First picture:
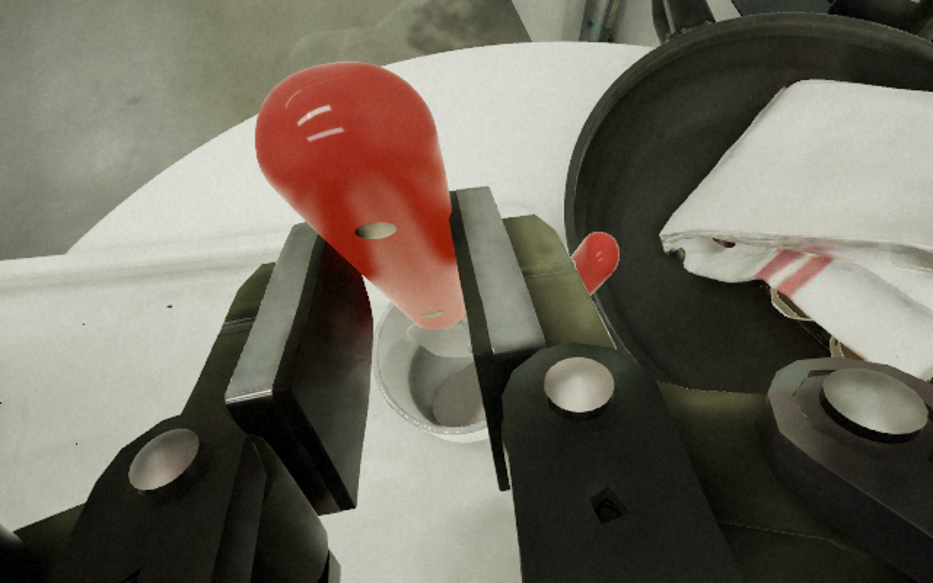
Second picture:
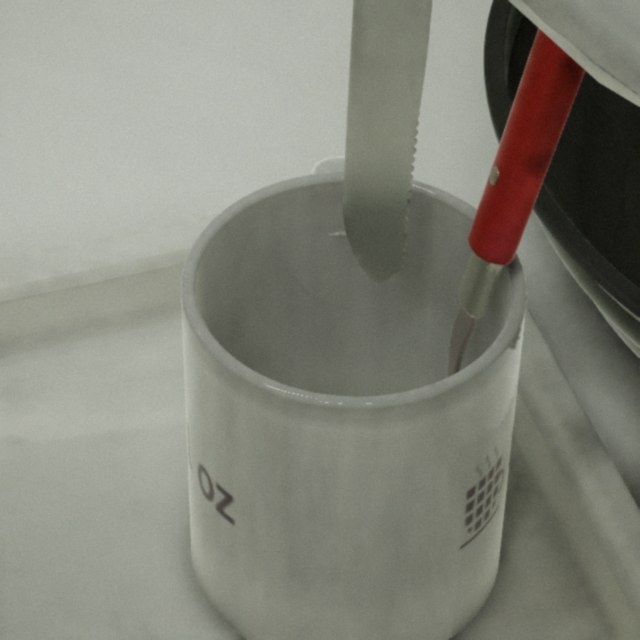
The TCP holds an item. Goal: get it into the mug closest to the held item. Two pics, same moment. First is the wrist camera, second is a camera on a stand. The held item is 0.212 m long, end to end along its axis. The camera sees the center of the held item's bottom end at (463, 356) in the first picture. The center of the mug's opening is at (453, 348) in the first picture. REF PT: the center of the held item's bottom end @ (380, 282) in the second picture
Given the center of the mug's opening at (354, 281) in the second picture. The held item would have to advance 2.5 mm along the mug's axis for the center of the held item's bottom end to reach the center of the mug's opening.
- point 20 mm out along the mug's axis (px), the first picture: (449, 339)
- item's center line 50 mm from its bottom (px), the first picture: (455, 343)
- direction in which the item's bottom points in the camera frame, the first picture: [0.06, 0.22, 0.97]
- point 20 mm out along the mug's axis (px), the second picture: (356, 217)
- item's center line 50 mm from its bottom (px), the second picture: (392, 129)
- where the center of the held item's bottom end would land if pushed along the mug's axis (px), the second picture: (379, 290)
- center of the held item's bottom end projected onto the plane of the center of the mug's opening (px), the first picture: (463, 357)

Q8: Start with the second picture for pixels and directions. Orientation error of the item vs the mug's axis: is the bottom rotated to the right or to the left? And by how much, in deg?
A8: left, 2 degrees

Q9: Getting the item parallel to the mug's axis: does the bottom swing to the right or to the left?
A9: right

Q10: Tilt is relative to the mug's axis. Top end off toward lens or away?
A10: toward

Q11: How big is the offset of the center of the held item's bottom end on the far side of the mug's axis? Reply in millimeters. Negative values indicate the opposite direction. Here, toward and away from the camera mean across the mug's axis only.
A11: -2.8

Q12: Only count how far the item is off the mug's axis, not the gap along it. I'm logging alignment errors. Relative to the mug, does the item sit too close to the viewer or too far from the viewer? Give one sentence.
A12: It sits too close to the viewer.

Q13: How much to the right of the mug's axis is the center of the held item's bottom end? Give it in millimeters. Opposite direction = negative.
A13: 6.1

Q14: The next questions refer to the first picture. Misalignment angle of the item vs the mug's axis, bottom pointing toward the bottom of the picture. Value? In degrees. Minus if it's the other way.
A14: -6
